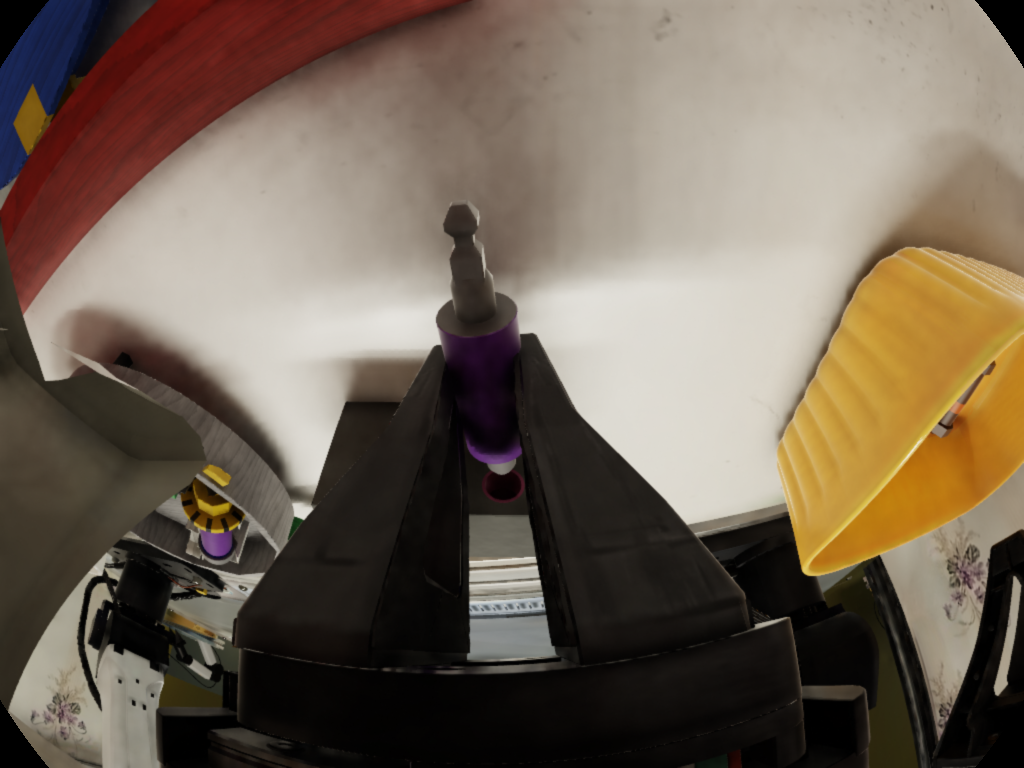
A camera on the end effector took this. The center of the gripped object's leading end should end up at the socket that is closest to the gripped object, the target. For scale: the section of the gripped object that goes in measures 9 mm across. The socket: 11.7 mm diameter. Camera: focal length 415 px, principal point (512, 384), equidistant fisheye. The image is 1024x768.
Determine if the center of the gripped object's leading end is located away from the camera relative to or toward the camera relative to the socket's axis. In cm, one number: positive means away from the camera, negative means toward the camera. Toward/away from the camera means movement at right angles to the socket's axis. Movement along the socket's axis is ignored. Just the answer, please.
+0.28
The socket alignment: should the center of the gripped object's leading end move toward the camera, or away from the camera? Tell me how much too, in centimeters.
Toward, 0.28 cm
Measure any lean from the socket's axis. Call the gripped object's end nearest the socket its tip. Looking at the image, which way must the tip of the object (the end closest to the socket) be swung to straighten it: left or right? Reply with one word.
left
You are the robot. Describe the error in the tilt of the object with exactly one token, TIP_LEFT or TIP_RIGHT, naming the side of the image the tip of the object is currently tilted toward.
TIP_RIGHT
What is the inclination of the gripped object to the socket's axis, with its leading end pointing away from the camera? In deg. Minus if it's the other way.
+1
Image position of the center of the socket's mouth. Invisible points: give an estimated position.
(503, 484)
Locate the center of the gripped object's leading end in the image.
(502, 466)
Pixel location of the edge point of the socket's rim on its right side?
(521, 485)
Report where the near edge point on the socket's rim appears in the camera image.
(502, 500)
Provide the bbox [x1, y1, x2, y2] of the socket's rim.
[485, 469, 521, 500]
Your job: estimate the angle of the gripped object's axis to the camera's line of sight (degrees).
35°
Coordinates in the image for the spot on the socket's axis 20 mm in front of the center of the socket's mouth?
(504, 445)
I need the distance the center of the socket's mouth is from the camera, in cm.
13.5 cm
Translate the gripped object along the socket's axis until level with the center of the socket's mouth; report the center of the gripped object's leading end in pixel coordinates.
(502, 477)
